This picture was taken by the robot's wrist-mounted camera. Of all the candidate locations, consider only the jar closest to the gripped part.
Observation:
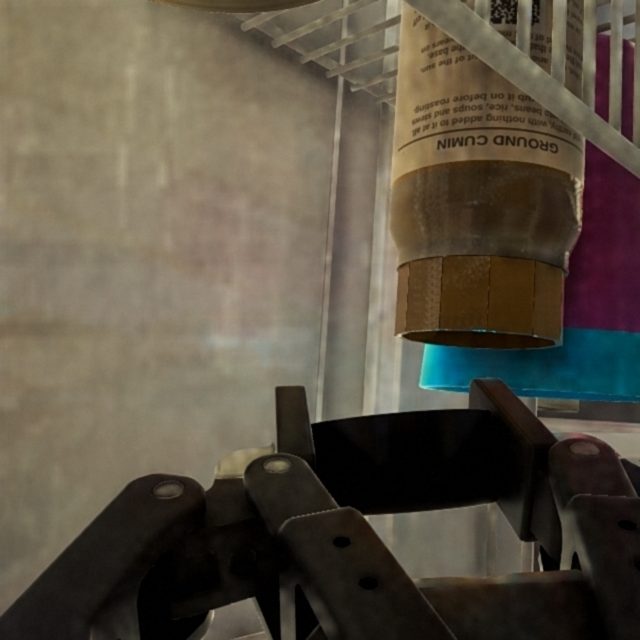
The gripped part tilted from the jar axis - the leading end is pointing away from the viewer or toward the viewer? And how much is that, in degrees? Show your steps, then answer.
If it were straight, the gripped part would be seen about 91° from end-on
It's seen about 86° from end-on
Its rear end leans 91 - 86 = 5° toward the viewer, so its leading end points away from the viewer
So: away, 5°
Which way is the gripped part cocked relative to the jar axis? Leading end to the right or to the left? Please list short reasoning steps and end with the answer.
Leading end at (394, 420)
10 mm back along its center line: (399, 464)
If it were straight, that would be at (391, 464)
The difference has a component of 7.4 px to the right
At about 4.4 px/mm, that's 7.4 / 4.4 = 1.7 mm
Its rear end leans asin(1.7 / 10) = 10° that way, so its leading end points to the left
So: left
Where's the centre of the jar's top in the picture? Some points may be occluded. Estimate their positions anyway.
(477, 341)
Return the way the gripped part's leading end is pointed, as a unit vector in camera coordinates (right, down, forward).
[-0.08, -0.97, 0.22]
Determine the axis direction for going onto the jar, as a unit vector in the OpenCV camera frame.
[0.08, -0.99, 0.12]
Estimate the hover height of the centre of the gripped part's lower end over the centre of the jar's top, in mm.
19.5 mm
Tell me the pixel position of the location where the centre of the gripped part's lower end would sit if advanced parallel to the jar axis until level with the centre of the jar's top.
(399, 336)
